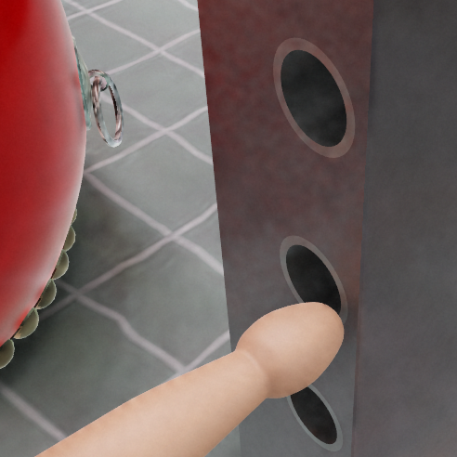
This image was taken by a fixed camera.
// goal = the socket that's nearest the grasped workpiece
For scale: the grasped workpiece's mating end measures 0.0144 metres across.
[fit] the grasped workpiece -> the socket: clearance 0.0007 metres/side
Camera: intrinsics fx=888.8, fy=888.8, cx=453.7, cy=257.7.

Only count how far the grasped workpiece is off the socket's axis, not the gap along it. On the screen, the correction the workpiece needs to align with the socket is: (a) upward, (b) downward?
(a) upward
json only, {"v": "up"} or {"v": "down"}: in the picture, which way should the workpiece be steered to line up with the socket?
{"v": "up"}
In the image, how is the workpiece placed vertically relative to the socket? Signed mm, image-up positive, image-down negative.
-8 mm
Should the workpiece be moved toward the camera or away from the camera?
away from the camera
